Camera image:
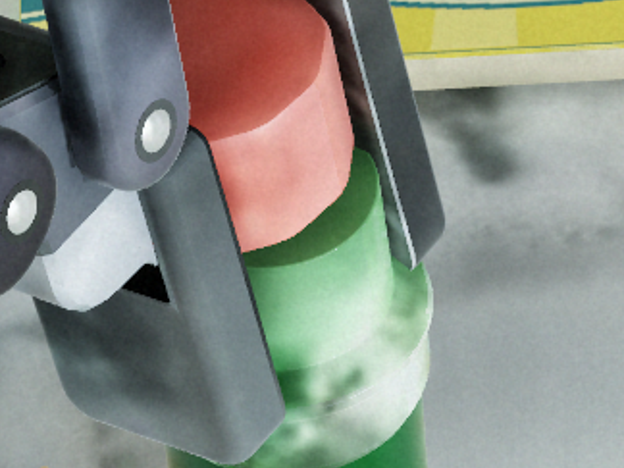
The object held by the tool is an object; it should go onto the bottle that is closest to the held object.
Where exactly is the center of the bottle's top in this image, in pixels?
(267, 188)
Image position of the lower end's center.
(226, 170)
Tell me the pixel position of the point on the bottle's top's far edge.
(259, 109)
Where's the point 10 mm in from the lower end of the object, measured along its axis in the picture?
(209, 90)
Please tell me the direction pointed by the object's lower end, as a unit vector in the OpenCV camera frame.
[0.18, 0.70, 0.69]
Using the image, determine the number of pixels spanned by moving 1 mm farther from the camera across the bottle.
7.8
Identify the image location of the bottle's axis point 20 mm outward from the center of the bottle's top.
(251, 33)
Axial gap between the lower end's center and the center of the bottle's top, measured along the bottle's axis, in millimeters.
2 mm
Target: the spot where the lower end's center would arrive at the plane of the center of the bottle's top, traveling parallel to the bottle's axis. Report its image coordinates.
(228, 189)
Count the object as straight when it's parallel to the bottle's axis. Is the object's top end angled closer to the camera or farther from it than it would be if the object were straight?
It's angled farther from the camera.
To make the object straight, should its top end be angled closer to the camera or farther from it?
It should be angled closer to the camera.
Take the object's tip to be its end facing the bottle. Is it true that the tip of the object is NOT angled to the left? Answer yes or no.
yes
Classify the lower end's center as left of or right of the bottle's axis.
left
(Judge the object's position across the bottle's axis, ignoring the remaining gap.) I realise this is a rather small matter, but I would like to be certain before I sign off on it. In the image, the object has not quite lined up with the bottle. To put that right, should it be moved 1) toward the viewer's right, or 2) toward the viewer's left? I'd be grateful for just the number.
1
